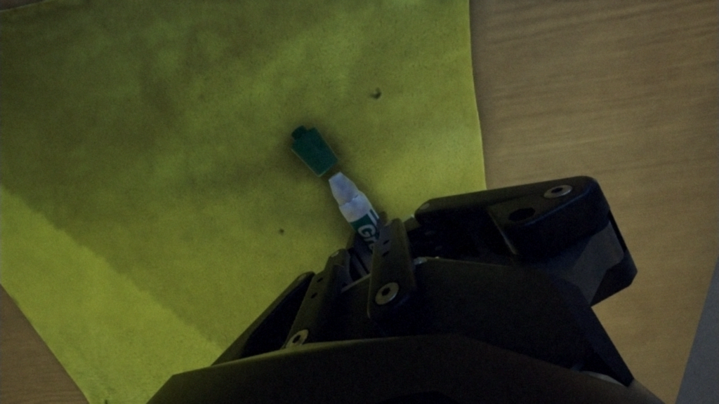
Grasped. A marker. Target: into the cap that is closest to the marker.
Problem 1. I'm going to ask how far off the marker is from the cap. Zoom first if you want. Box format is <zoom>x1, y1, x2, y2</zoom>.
<zoom>290, 140, 390, 240</zoom>
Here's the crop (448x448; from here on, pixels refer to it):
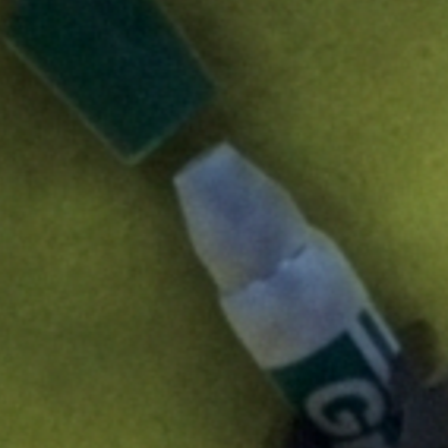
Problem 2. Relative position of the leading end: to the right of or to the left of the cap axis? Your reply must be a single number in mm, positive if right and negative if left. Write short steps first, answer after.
Leading end at x=198, y=158, cap at x=176, y=128
Gap along the axis ≈ 4.7 mm
Pushed straight in, it lands at x=174, y=130
Its miss has a component of 2.9 px left
Scale that way ≈ 7.67 px/mm
Offset = 2.9 / 7.67 = 0.4 mm
Final answer: -0.4
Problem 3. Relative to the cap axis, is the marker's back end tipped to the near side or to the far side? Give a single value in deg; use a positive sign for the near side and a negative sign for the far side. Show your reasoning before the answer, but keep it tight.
Leading end at x=198, y=158
30 mm back along its center line: x=321, y=340
If it were straight, that would be at x=342, y=329
The difference has a component of 4.0 px to the far side
At about 1.92 px/mm, that's 4.0 / 1.92 = 2.1 mm
Its back end leans asin(2.1 / 30) = 4° that way, so its leading end points to the near side
Final answer: -4
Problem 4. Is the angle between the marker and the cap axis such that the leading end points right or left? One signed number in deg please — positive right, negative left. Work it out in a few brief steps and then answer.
Leading end at x=198, y=158
30 mm back along its center line: x=321, y=340
If it were straight, that would be at x=342, y=329
The difference has a component of 23.2 px left
At about 7.31 px/mm, that's 23.2 / 7.31 = 3.2 mm
Its back end leans asin(3.2 / 30) = 6° that way, so its leading end points right
Final answer: 6
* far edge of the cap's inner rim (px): x=175, y=127
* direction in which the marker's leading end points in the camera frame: [-0.53, -0.80, -0.27]
